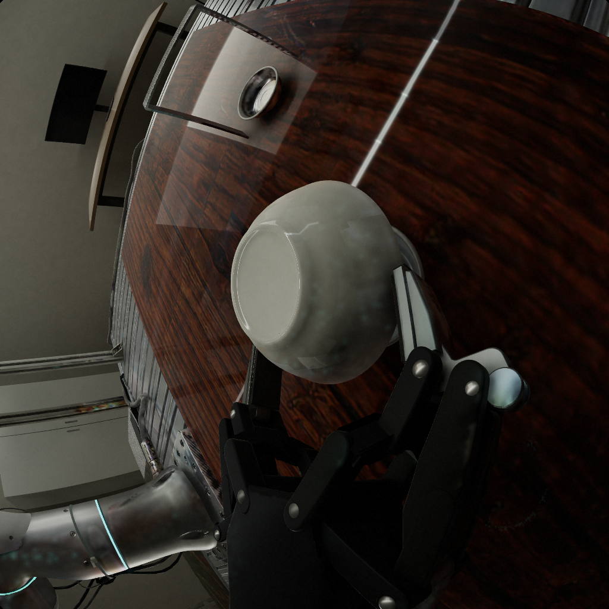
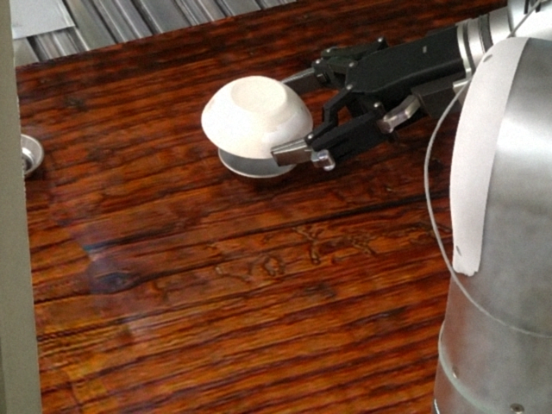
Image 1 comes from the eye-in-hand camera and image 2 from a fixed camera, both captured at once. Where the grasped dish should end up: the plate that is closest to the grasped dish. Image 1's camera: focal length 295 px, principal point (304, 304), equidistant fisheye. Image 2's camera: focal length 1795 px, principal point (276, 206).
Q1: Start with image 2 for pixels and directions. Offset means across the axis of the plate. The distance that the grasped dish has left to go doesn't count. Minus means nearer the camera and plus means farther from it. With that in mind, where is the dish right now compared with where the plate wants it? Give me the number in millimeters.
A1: -4 mm
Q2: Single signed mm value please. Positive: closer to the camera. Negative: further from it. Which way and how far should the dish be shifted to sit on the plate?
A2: -4
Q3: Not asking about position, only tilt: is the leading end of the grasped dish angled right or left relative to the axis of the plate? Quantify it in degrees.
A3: 0 degrees
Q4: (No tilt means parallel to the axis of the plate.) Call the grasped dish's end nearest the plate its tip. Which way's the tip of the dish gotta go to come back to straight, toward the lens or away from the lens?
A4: Toward
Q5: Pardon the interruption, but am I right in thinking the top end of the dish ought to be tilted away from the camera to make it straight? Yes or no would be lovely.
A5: Yes
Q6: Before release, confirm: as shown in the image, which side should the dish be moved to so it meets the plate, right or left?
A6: Right
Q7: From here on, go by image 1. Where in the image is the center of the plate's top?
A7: (362, 284)
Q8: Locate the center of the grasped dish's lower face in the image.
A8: (313, 282)
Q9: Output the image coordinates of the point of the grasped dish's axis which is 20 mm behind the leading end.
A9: (282, 283)
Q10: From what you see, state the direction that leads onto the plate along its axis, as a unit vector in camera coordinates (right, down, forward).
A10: [0.69, -0.05, 0.73]
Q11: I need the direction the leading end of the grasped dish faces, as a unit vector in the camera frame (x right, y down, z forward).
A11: [0.72, -0.06, 0.69]
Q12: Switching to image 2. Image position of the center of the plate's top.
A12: (259, 150)
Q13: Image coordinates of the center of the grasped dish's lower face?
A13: (257, 122)
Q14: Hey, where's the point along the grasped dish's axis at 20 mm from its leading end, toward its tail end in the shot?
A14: (257, 105)
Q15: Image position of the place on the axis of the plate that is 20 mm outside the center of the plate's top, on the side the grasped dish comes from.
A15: (260, 133)
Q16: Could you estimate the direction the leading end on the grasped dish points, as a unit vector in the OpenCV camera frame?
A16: [-0.03, 0.72, 0.69]
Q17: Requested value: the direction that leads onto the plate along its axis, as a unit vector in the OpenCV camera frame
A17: [-0.03, 0.75, 0.66]
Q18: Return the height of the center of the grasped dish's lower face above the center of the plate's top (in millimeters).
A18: 36 mm
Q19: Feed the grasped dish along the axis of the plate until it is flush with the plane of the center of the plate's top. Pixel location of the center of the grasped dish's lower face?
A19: (256, 152)
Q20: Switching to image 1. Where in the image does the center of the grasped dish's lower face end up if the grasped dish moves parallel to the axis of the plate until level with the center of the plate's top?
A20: (354, 283)
